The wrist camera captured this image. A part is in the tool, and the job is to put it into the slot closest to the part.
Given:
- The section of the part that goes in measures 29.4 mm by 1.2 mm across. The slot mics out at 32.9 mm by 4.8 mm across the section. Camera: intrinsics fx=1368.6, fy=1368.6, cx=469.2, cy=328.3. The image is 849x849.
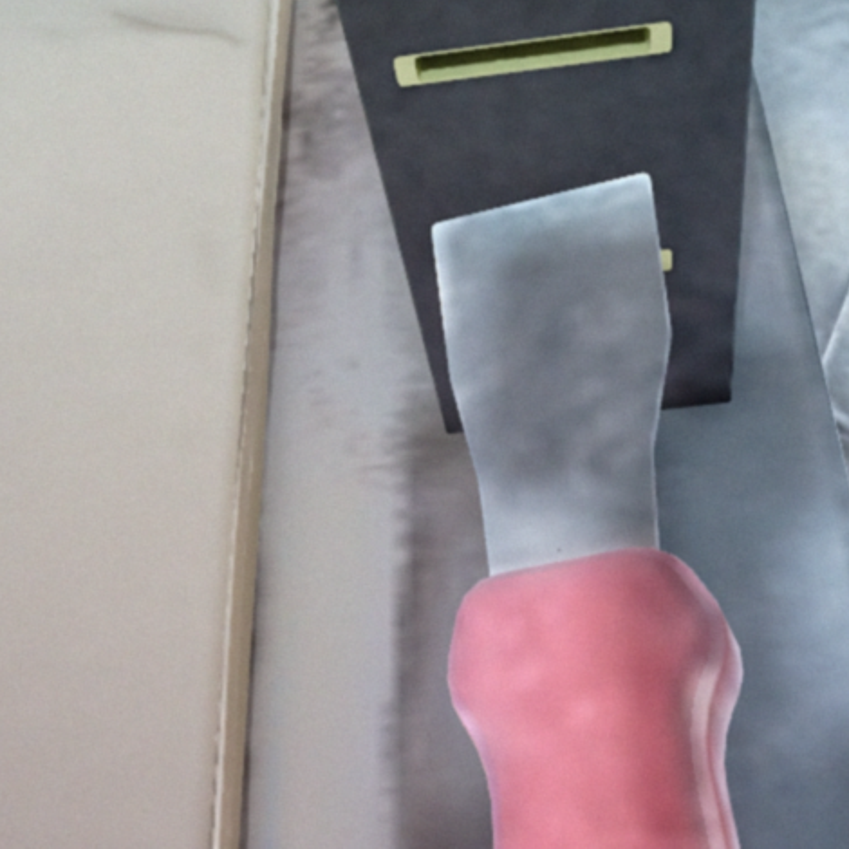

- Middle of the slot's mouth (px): (532, 54)
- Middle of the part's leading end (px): (538, 198)
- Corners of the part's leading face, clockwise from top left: (432, 222), (645, 167), (647, 173), (435, 228)
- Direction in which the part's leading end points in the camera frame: [-0.06, -0.78, 0.62]
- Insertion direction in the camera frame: [-0.06, -0.81, 0.59]
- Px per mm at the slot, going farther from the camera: 5.4
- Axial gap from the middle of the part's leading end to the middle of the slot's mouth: 24.3 mm
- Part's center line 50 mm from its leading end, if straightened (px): (577, 542)
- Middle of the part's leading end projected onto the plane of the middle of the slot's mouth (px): (523, 69)
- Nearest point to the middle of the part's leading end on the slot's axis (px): (548, 184)
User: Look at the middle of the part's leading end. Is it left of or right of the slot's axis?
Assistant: Left
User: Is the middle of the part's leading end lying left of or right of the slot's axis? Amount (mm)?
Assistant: Left, 1.5 mm
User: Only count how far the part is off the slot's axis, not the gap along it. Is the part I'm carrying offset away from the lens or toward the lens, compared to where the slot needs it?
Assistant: It's offset away from the lens.
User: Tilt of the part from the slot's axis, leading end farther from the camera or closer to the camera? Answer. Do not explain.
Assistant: Farther
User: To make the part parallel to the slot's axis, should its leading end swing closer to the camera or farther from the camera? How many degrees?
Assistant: Closer, 2 degrees
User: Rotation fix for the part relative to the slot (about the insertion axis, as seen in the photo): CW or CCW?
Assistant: CW
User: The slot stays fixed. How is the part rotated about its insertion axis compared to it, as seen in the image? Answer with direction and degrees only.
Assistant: counterclockwise 11 degrees
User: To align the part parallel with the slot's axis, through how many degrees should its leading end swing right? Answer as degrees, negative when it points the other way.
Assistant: 0
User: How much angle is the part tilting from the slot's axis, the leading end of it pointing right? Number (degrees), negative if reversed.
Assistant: 0
